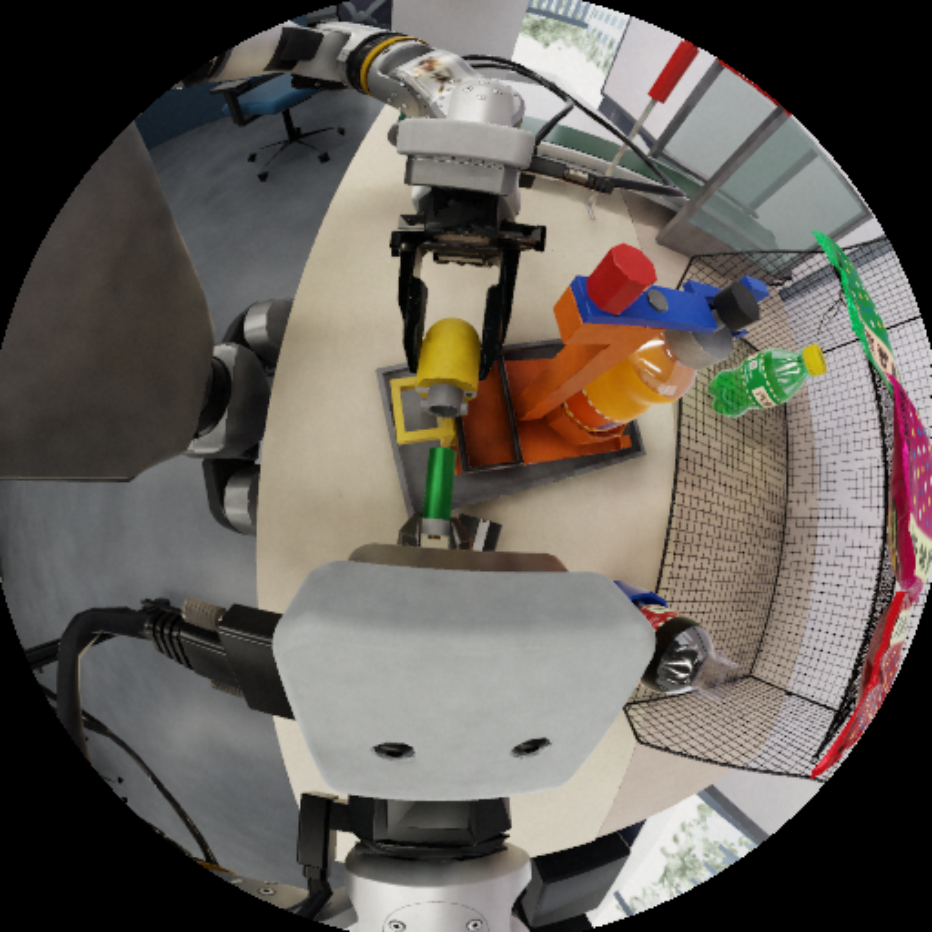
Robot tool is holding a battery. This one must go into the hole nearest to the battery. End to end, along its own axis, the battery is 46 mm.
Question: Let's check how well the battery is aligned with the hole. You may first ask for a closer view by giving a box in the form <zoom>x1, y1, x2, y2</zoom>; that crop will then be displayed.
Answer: <zoom>340, 360, 530, 550</zoom>
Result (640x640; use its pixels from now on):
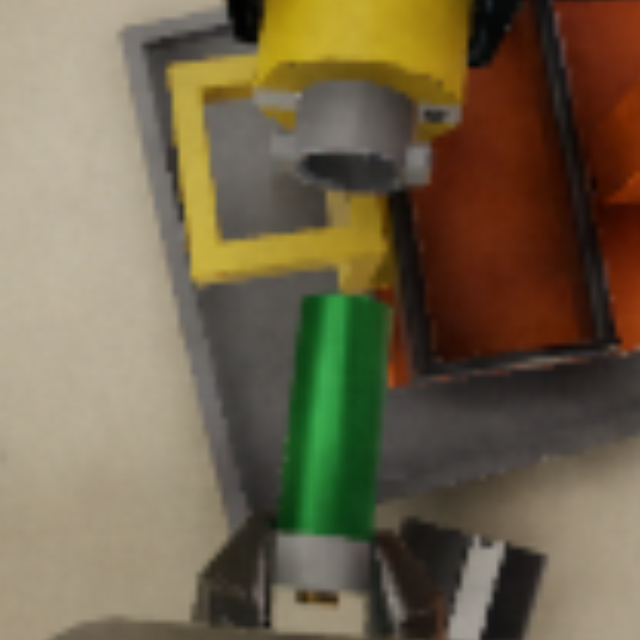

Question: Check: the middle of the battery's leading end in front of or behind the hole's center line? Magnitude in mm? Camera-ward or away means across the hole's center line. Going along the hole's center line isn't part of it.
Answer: Can't tell exactly from this view: probably between 6 mm in front and 6 mm behind. A closer look or another angle would help.

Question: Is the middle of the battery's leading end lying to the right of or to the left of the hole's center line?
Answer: Right

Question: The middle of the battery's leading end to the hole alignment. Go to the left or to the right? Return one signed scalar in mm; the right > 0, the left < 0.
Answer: -2

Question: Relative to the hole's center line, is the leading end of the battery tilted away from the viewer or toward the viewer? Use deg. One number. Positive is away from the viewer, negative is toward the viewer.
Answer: 0

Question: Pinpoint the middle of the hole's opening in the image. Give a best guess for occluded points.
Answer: [349, 173]

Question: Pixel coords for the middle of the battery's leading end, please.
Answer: [346, 303]

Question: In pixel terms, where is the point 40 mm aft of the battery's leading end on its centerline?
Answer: [320, 564]

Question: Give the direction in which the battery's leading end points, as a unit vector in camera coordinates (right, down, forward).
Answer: [0.09, -0.97, 0.21]

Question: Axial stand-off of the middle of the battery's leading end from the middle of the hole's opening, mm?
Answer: 22 mm
